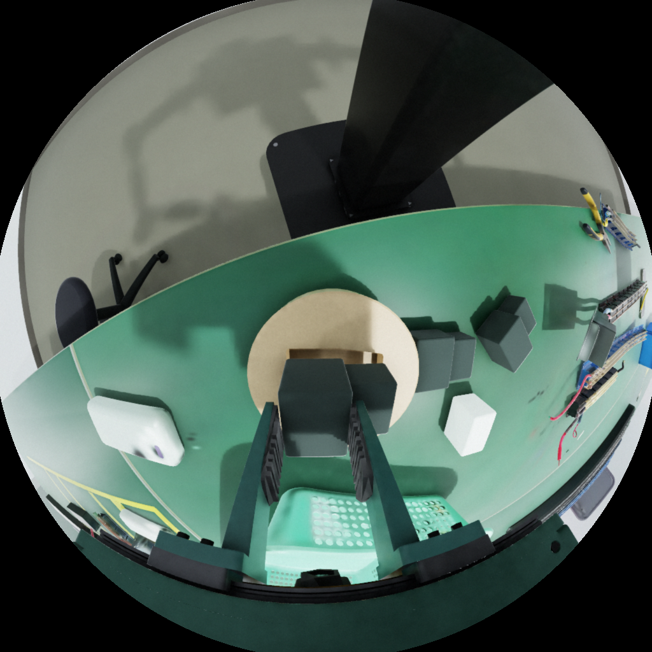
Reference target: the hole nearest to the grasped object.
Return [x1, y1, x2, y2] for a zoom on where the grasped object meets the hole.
[260, 300, 420, 460]
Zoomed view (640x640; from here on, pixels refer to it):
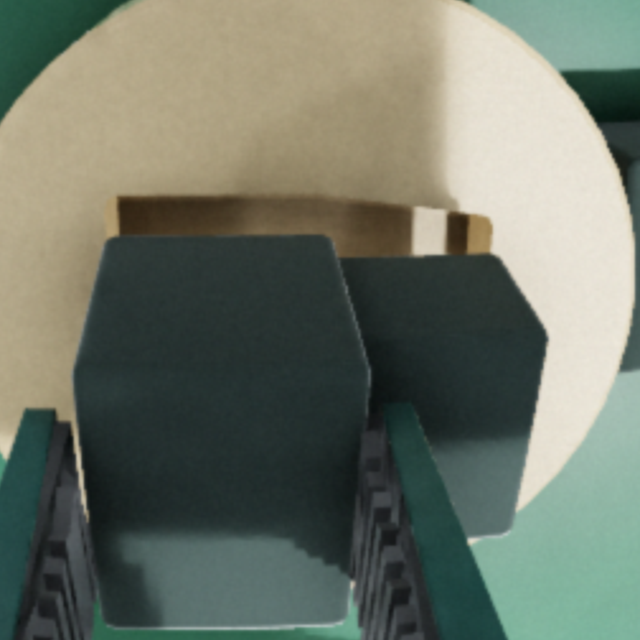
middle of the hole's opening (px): [301, 330]
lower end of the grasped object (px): [303, 359]
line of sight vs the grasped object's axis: 32.7°
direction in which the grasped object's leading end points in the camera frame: [-0.05, -0.28, 0.96]
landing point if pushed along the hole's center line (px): [298, 330]

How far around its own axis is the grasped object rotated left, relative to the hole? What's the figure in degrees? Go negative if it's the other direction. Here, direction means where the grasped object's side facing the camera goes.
-0.5

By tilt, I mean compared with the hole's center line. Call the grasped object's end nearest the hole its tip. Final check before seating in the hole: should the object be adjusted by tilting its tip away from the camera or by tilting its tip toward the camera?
It should be adjusted by tilting its tip 4.7° away from the camera.

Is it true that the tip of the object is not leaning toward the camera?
No

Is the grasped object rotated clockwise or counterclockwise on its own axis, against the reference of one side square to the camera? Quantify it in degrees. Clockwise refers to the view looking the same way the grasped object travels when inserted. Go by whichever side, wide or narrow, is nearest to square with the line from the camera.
clockwise, 9.8°
